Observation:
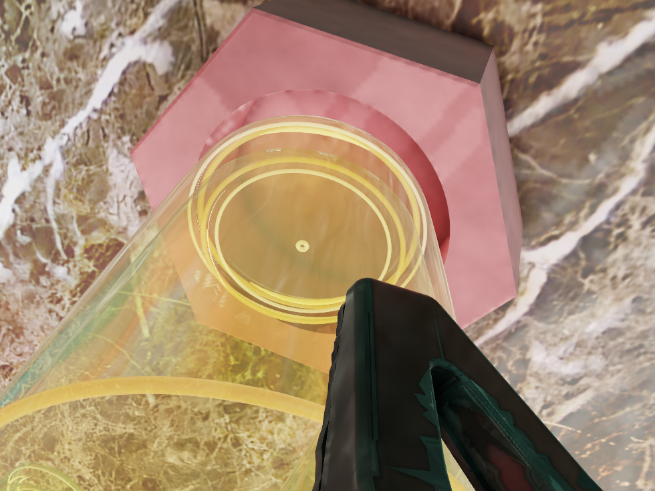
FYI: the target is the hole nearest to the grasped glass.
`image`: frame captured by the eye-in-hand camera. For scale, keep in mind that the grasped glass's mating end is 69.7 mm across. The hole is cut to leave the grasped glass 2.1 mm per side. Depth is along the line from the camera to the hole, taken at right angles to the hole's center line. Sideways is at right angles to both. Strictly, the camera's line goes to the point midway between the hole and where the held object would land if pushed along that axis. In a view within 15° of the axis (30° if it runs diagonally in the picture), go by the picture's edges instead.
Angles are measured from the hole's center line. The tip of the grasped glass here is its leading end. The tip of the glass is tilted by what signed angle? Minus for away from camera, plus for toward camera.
+2°

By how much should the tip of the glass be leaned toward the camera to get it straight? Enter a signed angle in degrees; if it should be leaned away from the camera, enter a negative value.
-2°

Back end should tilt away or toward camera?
toward

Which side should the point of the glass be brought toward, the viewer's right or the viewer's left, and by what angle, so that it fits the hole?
The viewer's right, 13°

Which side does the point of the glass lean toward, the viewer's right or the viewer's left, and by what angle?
The viewer's left, 13°

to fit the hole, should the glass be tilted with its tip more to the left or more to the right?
right

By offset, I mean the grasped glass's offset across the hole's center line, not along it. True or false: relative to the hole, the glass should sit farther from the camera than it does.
True
